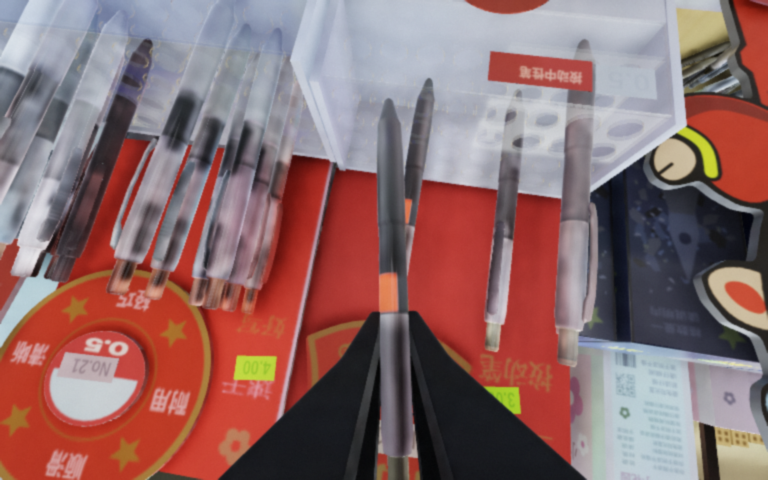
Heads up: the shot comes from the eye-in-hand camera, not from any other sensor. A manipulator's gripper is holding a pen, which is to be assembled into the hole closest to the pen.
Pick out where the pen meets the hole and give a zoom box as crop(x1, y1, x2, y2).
crop(330, 50, 440, 160)
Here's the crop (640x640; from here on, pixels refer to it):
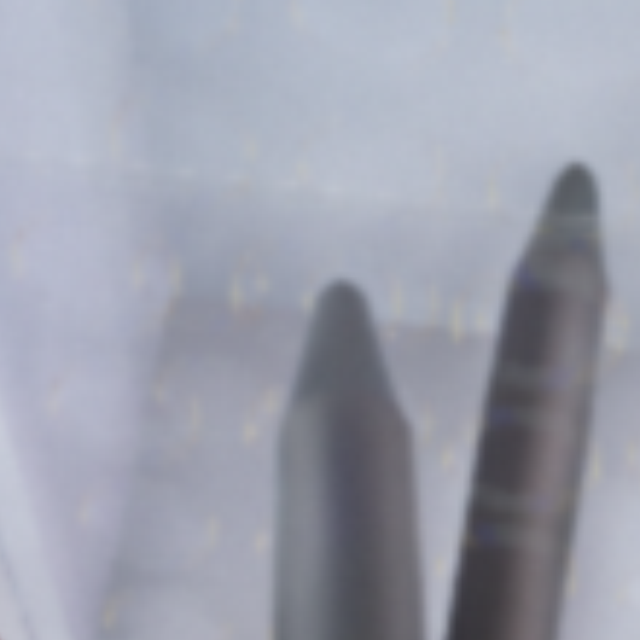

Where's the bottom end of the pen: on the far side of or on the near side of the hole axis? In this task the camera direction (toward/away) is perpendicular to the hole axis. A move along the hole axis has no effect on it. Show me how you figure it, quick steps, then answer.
Leading end at (340, 290), hole at (313, 308)
Gap along the axis ≈ 2.5 mm
Pushed straight in, it lands at (346, 263)
Its miss has a component of 51.4 px to the near side
Scale that way ≈ 9.08 px/mm
Offset = 51.4 / 9.08 = 5.7 mm
Answer: near side
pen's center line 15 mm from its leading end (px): (345, 462)
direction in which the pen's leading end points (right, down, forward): [-0.02, -0.95, 0.31]
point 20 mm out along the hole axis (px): (270, 533)
